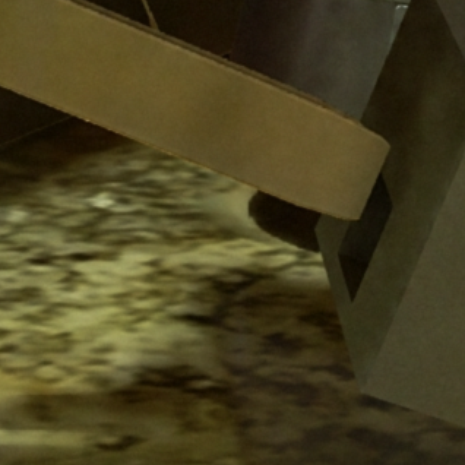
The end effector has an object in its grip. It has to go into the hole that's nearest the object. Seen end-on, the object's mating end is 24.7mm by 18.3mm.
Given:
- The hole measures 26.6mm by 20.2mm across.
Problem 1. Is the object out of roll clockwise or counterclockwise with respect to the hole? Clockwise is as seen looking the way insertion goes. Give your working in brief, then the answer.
Across its leading end, its midline runs from (343, 211) to (377, 132)
Matched to the hole, that would run from (342, 209) to (379, 134)
So it's rolled about 11° counterclockwise
Answer: counterclockwise

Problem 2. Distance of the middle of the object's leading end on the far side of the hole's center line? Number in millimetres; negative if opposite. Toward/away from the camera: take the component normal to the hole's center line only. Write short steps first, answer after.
Leading end at (360, 172), hole at (364, 230)
Gap along the axis ≈ 5.4 mm
Pushed straight in, it lands at (387, 181)
Its miss has a component of 5.7 px closer to the camera
Scale that way ≈ 1.22 px/mm
Offset = 5.7 / 1.22 = 4.7 mm
Answer: -4.7

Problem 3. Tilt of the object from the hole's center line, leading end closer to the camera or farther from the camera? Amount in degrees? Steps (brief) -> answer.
If it were straight, the object would be seen about 77° from end-on
It's seen about 75° from end-on
Its rear end leans 77 - 75 = 2° closer to the camera, so its leading end points farther from the camera
Answer: 2° farther

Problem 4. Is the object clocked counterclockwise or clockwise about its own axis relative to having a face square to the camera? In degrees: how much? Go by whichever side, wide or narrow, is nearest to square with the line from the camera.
4° clockwise

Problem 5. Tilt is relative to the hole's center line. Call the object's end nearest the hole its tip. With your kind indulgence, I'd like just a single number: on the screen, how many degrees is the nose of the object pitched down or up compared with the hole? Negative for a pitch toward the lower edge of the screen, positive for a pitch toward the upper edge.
-3°

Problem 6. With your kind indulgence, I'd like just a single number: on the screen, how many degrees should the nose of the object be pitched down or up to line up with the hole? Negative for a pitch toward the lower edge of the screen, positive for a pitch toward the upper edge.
+3°

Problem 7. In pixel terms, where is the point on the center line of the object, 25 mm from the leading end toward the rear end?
(238, 121)

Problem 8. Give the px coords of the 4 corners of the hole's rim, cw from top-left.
(376, 159), (393, 206), (352, 304), (337, 253)

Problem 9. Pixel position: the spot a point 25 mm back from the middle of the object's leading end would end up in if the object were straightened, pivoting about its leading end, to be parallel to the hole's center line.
(234, 128)
